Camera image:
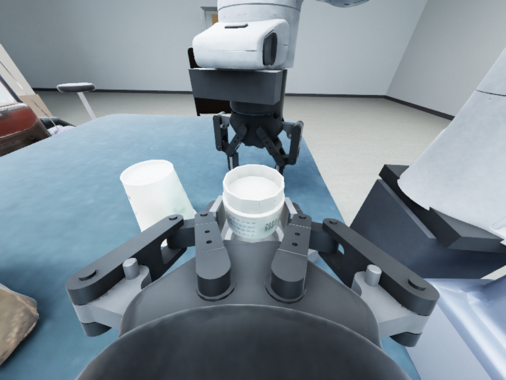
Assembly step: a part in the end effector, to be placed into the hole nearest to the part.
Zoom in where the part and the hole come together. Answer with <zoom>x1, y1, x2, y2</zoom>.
<zoom>190, 140, 340, 290</zoom>
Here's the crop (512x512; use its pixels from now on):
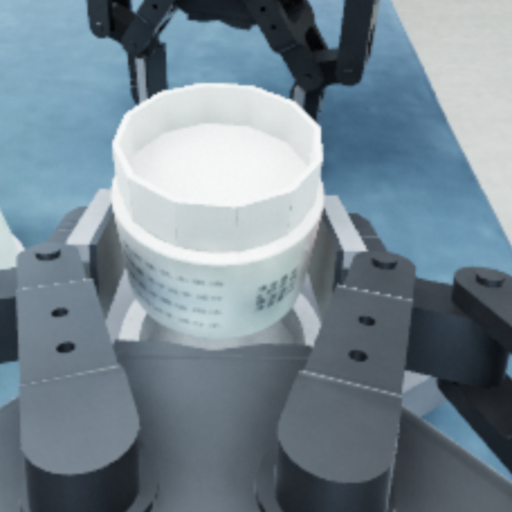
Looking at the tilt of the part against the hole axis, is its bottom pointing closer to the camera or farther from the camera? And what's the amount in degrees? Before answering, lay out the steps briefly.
If it were straight, the part would be seen about 42° from end-on
It's seen about 41° from end-on
Its rear end leans 42 - 41 = 1° closer to the camera, so its bottom points farther from the camera
Answer: 1° farther
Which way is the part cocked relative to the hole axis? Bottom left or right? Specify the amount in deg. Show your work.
Bottom at (216, 266)
30 mm back along its center line: (217, 183)
If it were straight, that would be at (218, 182)
The difference has a component of 0.5 px left
At about 4.11 px/mm, that's 0.5 / 4.11 = 0.1 mm
Its rear end leans asin(0.1 / 30) = 0° that way
Answer: 0°
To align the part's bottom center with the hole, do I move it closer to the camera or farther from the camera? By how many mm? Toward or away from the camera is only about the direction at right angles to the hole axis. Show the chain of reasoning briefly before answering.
Bottom at (216, 266), hole at (222, 336)
Gap along the axis ≈ 38.1 mm
Pushed straight in, it lands at (214, 347)
Its miss has a component of 11.5 px closer to the camera
Scale that way ≈ 2.67 px/mm
Offset = 11.5 / 2.67 = 4.3 mm
Answer: 4.3 mm farther
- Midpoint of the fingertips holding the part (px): (217, 230)
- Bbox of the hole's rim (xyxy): [139, 273, 305, 415]
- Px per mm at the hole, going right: 3.1
